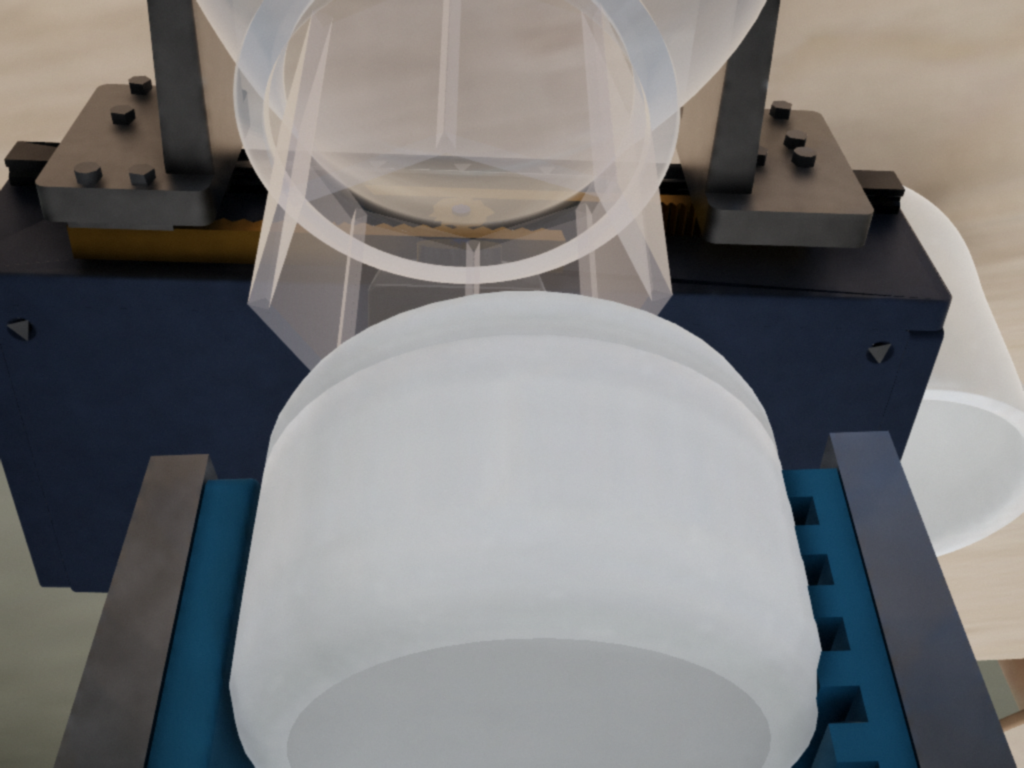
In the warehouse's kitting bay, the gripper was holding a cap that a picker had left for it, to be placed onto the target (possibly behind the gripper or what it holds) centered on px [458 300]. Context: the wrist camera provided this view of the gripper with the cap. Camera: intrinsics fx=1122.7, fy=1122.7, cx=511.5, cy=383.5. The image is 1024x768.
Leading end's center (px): (520, 449)
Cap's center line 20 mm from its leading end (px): (528, 729)
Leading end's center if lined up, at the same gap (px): (456, 376)
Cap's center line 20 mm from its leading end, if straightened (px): (523, 741)
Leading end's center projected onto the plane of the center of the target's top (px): (519, 375)

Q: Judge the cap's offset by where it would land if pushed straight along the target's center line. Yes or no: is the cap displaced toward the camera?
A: No

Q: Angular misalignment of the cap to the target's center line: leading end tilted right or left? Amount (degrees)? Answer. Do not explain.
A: Left, 1°

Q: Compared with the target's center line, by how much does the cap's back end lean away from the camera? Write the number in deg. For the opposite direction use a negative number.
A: -5

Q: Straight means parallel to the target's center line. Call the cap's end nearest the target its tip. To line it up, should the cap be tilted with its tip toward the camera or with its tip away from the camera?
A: Tilt it 5° with its tip toward the camera.
